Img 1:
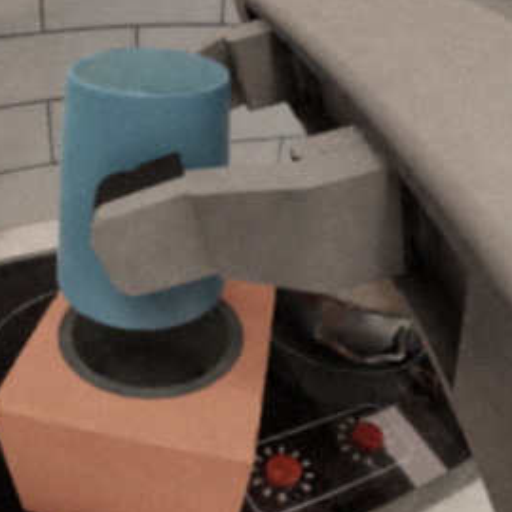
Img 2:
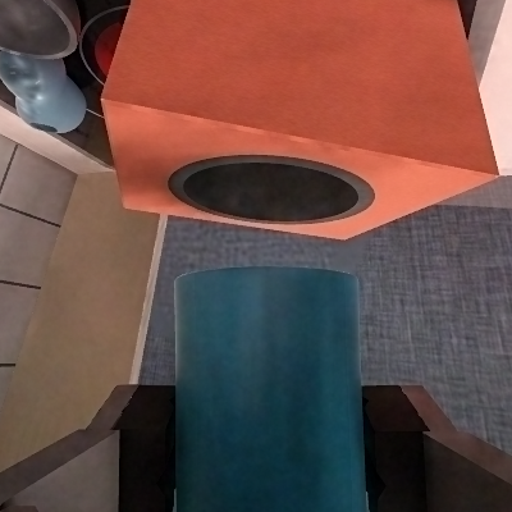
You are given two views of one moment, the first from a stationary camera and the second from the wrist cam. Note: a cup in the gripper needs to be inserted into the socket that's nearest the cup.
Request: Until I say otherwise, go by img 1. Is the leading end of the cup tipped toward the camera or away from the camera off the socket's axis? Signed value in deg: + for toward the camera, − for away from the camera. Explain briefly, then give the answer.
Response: If it were straight, the cup would be seen about 55° from end-on
It's seen about 51° from end-on
Its rear end leans 55 - 51 = 4° toward the camera, so its leading end points away from the camera
So: -4
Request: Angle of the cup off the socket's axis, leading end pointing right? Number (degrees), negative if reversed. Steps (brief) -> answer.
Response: Leading end at (141, 270)
50 mm back along its center line: (148, 77)
If it were straight, that would be at (143, 71)
The difference has a component of 4.8 px right
At about 5.0 px/mm, that's 4.8 / 5.0 = 1.0 mm
Its rear end leans asin(1.0 / 50) = 1° that way, so its leading end points left
So: -1
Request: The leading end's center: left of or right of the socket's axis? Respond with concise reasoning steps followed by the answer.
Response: Leading end at (141, 270), socket at (150, 329)
Gap along the axis ≈ 19.8 mm
Pushed straight in, it lands at (141, 330)
Its miss has a component of 9.0 px left
Scale that way ≈ 3.64 px/mm
Offset = 9.0 / 3.64 = 2.5 mm
So: left
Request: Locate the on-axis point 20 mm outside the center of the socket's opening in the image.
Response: (151, 269)
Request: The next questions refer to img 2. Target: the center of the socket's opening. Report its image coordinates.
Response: (269, 197)
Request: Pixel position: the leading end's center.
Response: (265, 281)
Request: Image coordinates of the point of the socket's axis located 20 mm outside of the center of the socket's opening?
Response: (264, 280)
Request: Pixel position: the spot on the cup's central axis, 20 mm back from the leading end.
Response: (267, 381)
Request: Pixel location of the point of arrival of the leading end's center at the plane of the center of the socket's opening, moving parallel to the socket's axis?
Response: (270, 201)
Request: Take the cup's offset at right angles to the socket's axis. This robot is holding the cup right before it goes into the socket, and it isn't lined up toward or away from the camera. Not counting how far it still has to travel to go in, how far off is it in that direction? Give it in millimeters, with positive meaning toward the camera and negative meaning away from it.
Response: -2.5 mm
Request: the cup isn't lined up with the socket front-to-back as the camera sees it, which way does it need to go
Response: forward, toward the camera
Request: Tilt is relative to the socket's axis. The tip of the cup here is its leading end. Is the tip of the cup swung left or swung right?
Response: It's swung left.
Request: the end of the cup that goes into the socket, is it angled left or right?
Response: left
